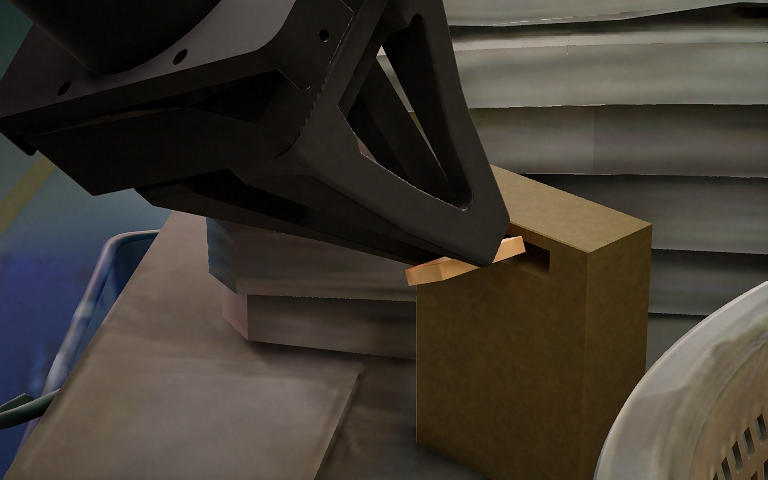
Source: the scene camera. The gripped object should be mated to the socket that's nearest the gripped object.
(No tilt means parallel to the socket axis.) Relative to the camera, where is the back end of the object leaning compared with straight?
Toward the camera
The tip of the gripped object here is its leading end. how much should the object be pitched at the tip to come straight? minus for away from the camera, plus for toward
+3°
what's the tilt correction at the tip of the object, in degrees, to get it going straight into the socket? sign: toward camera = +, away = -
+3°
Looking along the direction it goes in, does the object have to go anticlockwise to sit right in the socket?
No
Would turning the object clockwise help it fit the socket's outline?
Yes.
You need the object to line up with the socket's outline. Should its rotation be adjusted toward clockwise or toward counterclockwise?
It should be adjusted toward clockwise.
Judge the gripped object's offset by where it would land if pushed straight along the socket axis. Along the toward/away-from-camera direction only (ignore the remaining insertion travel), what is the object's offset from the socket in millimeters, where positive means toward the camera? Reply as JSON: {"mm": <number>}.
{"mm": -1}
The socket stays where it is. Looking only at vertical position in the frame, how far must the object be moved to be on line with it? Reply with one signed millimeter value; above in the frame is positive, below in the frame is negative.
-4 mm
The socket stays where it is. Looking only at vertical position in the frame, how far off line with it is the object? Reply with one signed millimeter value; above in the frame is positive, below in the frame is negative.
+4 mm
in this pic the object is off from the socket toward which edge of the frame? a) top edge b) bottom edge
a
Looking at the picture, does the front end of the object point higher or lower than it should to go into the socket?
lower
